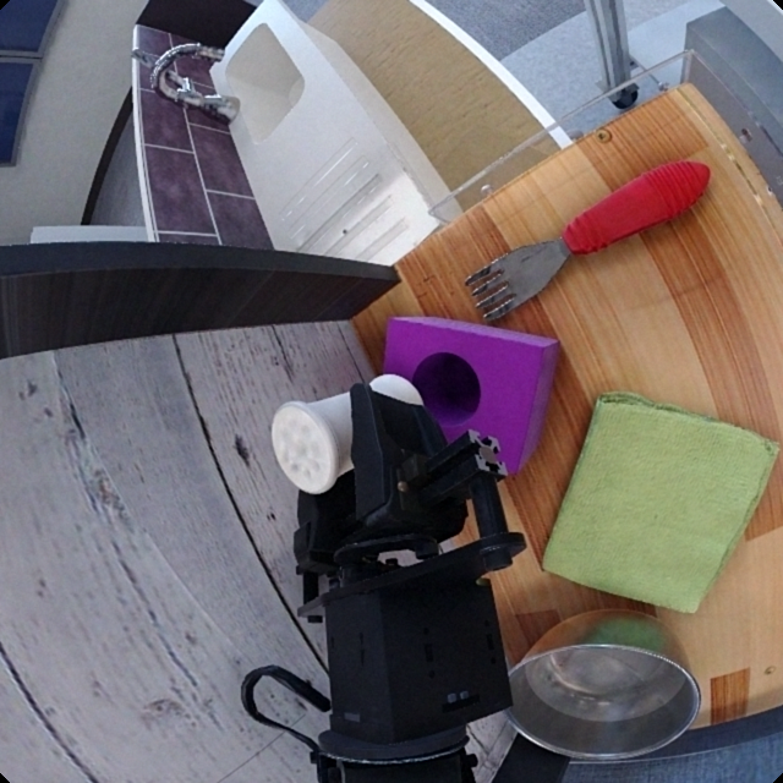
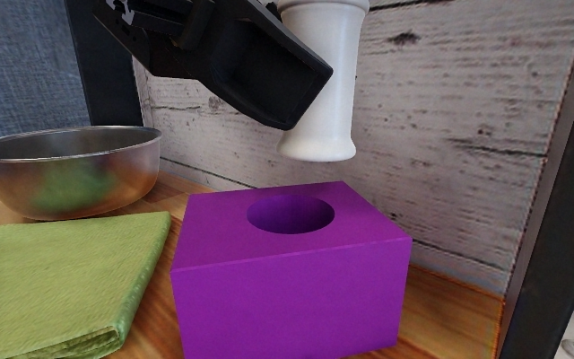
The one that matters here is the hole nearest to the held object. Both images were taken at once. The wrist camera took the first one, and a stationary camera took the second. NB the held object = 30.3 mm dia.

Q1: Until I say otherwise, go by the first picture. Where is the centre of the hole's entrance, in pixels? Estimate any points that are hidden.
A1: [444, 390]
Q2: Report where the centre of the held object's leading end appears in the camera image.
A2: [395, 410]
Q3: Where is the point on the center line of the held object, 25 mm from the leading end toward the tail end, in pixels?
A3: [353, 427]
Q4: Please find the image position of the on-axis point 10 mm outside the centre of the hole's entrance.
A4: [433, 394]
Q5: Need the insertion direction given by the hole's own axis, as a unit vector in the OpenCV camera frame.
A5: [0.55, -0.18, 0.81]
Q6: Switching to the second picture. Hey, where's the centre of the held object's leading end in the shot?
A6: [314, 153]
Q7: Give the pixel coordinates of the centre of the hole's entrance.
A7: [290, 211]
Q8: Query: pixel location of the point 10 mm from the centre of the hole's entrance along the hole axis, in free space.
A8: [290, 186]
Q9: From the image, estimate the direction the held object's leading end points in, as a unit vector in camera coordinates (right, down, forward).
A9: [-0.02, 0.96, 0.29]
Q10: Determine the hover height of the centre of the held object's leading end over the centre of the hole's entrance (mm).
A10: 20
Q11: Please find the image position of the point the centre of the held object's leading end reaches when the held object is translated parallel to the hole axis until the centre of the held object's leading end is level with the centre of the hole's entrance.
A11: [313, 200]
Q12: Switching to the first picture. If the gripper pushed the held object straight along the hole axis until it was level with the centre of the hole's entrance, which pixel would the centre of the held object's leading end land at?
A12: [419, 401]
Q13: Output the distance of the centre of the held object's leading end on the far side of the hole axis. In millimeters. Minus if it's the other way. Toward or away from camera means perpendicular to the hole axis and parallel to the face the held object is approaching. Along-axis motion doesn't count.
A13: +14
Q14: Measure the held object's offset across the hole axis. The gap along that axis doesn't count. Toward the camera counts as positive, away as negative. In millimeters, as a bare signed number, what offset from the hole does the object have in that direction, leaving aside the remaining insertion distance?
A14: -14
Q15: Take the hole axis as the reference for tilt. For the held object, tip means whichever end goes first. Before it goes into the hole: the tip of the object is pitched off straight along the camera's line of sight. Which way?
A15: Toward the lens
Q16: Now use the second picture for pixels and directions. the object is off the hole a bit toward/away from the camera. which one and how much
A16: away, 11 mm
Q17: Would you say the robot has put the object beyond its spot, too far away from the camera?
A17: Yes
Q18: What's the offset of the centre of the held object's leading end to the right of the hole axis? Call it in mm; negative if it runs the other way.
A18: +9
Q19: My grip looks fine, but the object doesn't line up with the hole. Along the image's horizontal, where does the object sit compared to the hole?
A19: To the right of it.
